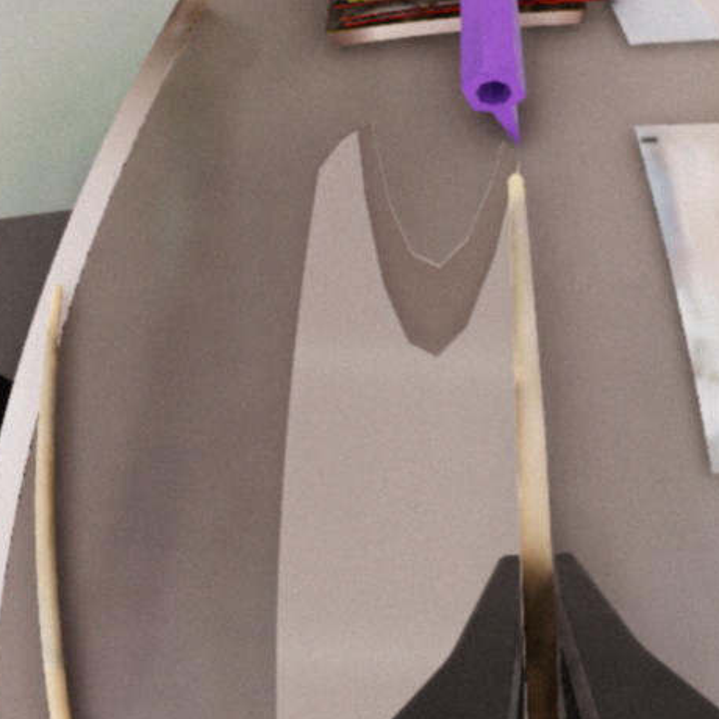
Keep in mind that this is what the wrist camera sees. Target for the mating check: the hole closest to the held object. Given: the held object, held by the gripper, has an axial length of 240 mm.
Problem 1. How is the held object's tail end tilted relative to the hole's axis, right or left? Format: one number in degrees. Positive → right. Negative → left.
0

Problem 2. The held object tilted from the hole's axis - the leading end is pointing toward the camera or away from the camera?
Away

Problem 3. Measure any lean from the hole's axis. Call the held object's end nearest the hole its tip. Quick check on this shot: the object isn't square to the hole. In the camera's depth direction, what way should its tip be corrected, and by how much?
Toward the camera, 5°

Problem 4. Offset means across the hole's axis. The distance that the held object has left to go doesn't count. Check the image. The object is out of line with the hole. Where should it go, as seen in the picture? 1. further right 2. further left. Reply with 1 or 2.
2

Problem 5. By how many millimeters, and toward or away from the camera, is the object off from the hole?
1.6 mm away from the camera.

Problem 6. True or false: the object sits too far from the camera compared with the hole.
True
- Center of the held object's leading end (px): (515, 176)
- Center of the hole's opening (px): (493, 93)
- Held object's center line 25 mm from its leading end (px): (521, 268)
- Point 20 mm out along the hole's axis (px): (497, 156)
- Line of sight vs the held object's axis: 48°
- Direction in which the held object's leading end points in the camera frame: [-0.03, -0.91, 0.41]
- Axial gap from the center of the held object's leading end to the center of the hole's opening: 0.0247 m
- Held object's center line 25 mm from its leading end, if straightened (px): (521, 274)
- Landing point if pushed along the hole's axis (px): (510, 96)
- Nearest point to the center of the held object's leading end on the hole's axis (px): (497, 173)
